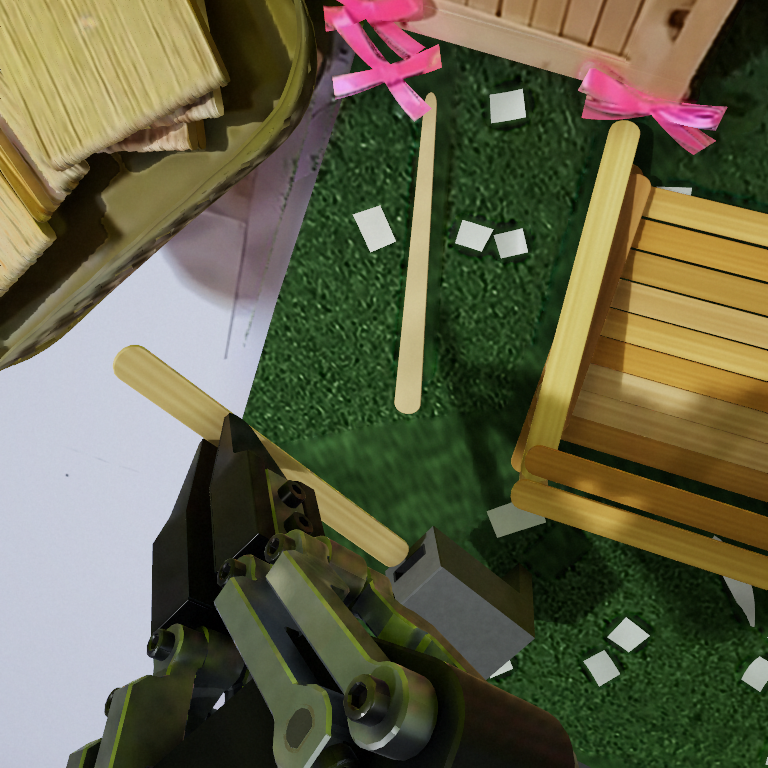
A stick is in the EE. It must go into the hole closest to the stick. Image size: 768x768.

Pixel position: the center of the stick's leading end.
(403, 558)
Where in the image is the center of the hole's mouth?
(409, 563)
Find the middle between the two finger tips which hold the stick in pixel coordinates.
(226, 426)
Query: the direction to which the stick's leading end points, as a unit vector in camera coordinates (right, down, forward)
[0.63, 0.57, 0.53]
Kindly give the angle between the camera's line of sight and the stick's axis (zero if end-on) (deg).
49
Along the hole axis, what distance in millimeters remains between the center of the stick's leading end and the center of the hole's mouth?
3 mm
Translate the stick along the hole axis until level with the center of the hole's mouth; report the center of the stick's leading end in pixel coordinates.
(408, 563)
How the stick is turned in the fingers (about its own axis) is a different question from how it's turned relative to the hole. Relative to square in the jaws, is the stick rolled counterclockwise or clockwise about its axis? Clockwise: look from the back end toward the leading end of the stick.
Counterclockwise
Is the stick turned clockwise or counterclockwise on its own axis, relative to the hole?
Counterclockwise
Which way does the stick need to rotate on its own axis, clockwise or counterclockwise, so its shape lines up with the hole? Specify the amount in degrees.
13 degrees clockwise
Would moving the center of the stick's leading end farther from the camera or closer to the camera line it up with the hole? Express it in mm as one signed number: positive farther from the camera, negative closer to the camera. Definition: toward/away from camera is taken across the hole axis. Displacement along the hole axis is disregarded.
0
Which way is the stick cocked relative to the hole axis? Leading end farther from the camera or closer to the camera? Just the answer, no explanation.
Farther
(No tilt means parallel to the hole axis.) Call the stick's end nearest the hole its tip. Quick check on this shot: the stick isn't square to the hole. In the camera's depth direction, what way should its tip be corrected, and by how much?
Toward the camera, 16°
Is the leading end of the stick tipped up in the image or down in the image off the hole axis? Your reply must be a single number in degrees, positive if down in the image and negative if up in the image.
-1
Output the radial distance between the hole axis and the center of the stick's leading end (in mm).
0
